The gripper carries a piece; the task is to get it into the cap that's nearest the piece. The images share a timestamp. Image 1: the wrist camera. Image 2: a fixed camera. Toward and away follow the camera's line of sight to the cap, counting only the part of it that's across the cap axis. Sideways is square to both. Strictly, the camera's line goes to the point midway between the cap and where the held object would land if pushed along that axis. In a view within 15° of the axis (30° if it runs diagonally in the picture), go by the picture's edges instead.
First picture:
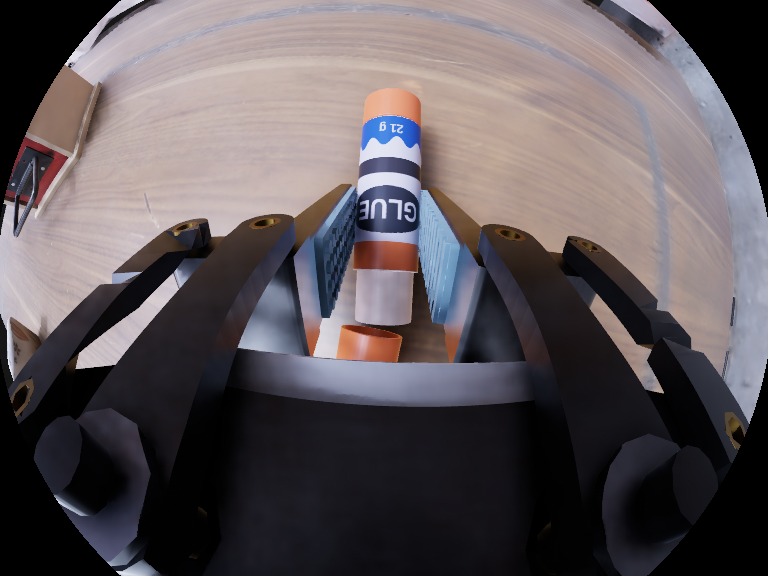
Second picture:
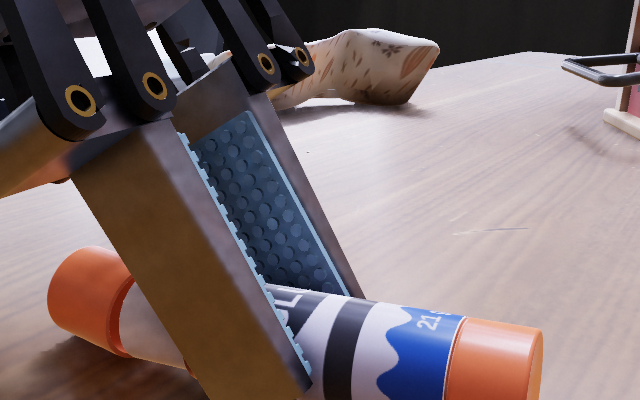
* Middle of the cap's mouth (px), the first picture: (371, 331)
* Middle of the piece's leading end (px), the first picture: (383, 320)
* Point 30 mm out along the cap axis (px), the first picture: (385, 261)
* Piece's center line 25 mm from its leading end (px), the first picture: (385, 258)
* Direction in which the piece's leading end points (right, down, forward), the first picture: [-0.05, 1.00, 0.05]
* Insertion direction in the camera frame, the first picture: [-0.19, 0.98, -0.03]
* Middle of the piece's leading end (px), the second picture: (147, 314)
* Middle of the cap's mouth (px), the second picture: (143, 311)
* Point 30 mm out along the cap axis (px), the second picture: (227, 346)
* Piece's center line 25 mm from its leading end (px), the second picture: (228, 330)
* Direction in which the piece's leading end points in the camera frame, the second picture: [-0.91, -0.10, 0.41]
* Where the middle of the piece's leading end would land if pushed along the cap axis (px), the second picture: (132, 308)
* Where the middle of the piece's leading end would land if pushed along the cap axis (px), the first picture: (380, 333)
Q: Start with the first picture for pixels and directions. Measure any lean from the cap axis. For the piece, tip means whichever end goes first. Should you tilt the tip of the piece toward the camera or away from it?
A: toward
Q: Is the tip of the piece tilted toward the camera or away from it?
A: away
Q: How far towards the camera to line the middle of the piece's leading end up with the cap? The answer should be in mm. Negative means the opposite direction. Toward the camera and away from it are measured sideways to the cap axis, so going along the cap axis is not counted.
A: -2.7
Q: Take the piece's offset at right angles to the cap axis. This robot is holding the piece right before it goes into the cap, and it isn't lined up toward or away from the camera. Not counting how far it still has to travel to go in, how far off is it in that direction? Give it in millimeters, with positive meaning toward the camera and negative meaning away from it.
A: +2.7 mm
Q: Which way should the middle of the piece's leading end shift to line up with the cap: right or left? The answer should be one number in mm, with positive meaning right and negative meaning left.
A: -3.7
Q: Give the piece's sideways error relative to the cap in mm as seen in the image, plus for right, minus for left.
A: +3.7 mm
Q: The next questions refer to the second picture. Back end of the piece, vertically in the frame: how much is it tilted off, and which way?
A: 9°, up
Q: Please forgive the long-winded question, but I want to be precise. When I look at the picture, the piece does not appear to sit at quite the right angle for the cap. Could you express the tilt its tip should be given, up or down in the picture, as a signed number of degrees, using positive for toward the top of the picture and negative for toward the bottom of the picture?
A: +9°
